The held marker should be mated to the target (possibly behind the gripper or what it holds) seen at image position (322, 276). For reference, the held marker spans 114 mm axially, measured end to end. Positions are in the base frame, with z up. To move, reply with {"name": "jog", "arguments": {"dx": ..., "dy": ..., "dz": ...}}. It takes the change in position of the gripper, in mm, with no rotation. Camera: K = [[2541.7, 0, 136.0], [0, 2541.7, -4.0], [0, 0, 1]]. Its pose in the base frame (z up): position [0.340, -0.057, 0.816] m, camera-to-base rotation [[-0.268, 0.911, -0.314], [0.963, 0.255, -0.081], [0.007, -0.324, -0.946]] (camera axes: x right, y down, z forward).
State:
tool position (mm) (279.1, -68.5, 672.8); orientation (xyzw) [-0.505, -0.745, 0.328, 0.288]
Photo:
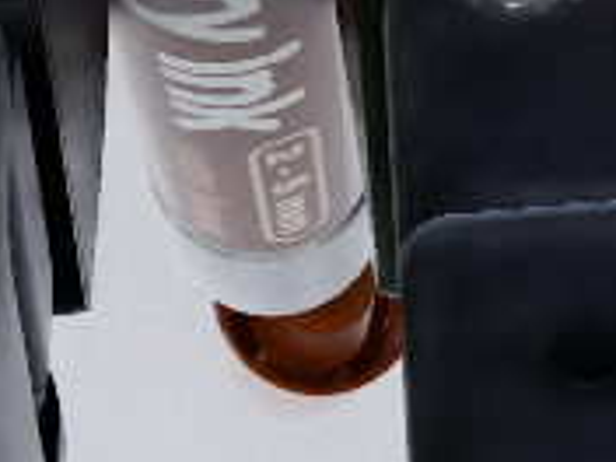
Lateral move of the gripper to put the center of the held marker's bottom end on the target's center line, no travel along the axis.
{"name": "jog", "arguments": {"dx": 3.8, "dy": 5.3, "dz": 0.0}}
